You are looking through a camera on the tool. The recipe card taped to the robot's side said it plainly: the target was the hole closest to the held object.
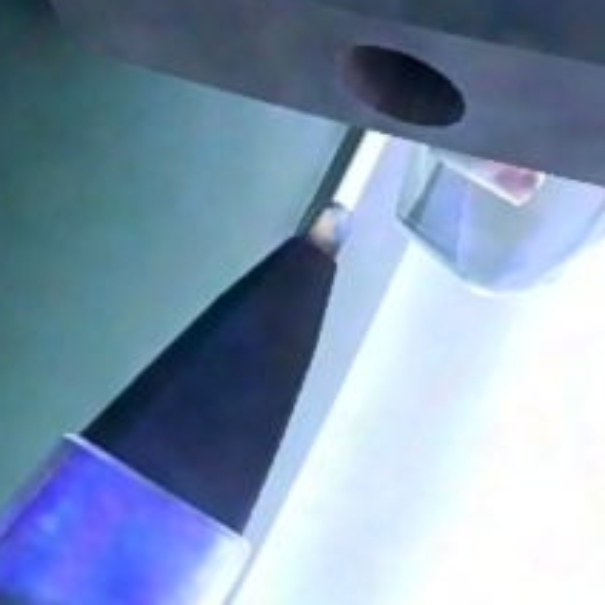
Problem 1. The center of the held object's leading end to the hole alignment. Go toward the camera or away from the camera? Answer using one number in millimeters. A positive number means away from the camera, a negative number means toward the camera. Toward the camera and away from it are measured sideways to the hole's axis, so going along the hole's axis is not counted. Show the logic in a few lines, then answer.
Leading end at (340, 207), hole at (399, 87)
Gap along the axis ≈ 13.6 mm
Pushed straight in, it lands at (392, 97)
Its miss has a component of 11.5 px away from the camera
Scale that way ≈ 4.37 px/mm
Offset = 11.5 / 4.37 = 2.6 mm
Answer: -2.6
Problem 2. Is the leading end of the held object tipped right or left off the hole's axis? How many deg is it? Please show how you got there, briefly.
Leading end at (340, 207)
30 mm back along its center line: (175, 463)
If it were straight, that would be at (205, 478)
The difference has a component of 34.0 px left
At about 11.02 px/mm, that's 34.0 / 11.02 = 3.1 mm
Its rear end leans asin(3.1 / 30) = 6° that way, so its leading end points right
Answer: right, 6°
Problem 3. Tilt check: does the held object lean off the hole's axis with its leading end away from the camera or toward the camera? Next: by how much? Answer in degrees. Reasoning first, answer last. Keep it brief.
If it were straight, the held object would be seen about 69° from end-on
It's seen about 73° from end-on
Its rear end leans 73 - 69 = 4° away from the camera, so its leading end points toward the camera
Answer: toward, 4°
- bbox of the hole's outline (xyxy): [334, 45, 466, 127]
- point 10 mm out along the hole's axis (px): (361, 169)
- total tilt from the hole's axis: 7°
